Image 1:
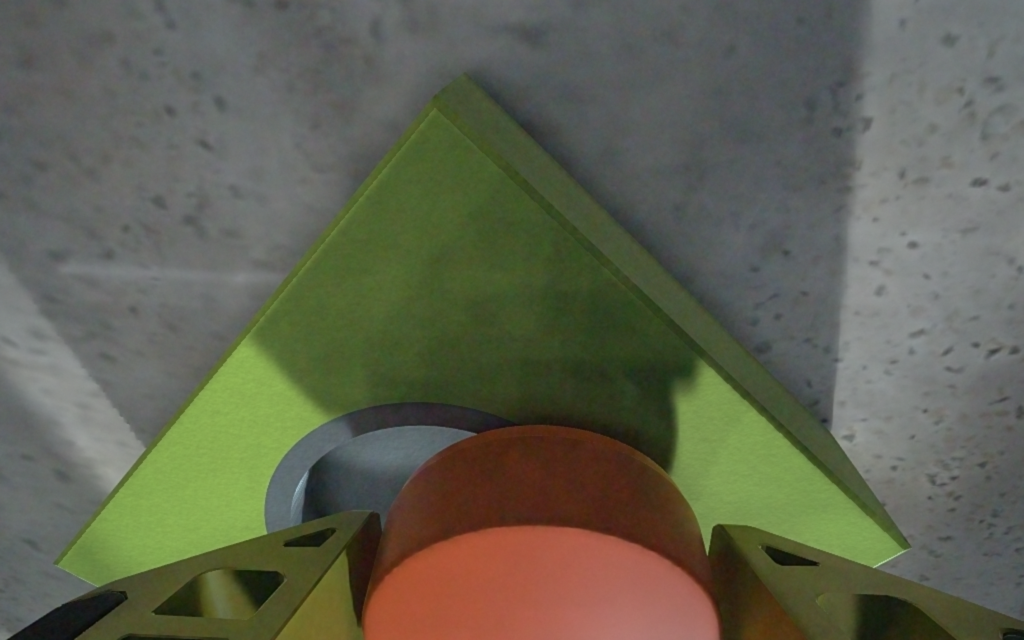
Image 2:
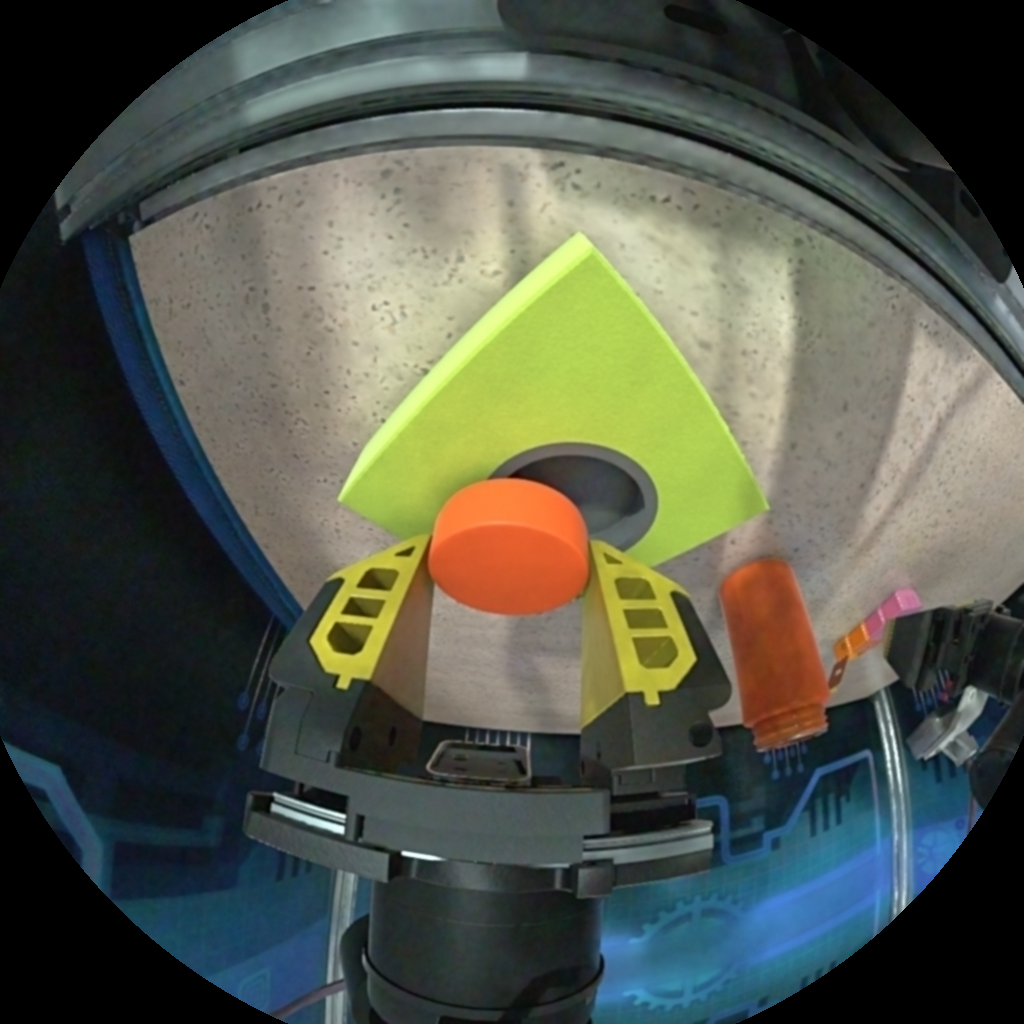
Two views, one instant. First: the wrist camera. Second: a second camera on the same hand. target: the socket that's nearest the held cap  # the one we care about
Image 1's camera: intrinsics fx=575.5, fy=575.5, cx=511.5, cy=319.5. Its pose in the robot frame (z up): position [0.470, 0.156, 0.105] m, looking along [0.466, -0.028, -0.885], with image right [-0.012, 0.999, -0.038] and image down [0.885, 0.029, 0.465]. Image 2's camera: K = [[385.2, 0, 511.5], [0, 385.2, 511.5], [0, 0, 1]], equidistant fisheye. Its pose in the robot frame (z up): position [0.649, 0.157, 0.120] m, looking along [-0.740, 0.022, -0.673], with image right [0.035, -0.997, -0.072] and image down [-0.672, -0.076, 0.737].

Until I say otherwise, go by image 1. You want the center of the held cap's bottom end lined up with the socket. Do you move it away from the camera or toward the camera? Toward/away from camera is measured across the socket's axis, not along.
Away

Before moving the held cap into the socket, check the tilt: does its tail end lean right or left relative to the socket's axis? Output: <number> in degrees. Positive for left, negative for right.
0

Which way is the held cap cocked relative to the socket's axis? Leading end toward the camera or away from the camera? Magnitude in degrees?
1° toward

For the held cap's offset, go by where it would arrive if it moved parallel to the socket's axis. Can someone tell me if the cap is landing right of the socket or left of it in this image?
It's landing right of it.

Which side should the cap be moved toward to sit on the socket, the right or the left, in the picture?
left

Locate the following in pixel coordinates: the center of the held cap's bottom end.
[540, 541]

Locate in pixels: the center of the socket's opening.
[434, 540]

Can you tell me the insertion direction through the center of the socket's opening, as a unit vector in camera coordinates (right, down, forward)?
[0.04, -0.46, 0.88]

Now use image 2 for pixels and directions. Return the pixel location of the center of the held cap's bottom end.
[511, 533]

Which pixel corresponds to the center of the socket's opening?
[568, 514]

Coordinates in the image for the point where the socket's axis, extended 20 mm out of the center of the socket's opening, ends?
[570, 563]

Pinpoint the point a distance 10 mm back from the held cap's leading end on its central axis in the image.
[509, 556]

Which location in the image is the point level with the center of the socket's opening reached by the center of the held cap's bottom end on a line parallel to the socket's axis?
[512, 522]

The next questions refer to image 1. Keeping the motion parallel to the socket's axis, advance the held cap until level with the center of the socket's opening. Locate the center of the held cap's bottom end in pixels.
[540, 519]

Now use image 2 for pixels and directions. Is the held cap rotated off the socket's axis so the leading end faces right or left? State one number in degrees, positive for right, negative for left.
-1

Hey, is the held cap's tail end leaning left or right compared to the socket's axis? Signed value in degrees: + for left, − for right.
-1
